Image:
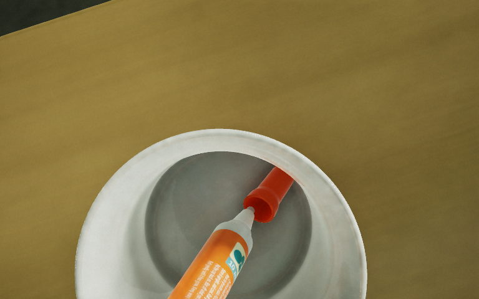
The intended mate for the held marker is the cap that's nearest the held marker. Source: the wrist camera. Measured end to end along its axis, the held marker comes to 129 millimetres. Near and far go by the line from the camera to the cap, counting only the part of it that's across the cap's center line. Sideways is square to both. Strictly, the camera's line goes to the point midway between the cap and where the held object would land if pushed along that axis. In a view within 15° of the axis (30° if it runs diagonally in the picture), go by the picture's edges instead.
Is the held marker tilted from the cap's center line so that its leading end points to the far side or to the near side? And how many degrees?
Far side, 12.4°

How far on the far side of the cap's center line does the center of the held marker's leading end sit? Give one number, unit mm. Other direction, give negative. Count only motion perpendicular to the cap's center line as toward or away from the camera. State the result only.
+2

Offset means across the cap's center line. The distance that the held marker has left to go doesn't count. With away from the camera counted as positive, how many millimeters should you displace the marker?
-2 mm
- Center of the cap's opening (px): (258, 209)
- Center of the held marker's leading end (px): (251, 209)

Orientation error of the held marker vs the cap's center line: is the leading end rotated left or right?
Left

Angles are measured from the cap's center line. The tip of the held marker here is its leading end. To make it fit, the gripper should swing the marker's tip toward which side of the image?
Right
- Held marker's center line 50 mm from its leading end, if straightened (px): (190, 289)
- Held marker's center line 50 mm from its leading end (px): (209, 278)

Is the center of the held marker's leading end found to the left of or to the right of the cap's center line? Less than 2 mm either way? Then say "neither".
Left
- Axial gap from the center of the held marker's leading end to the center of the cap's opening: 1 mm
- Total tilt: 12.9°
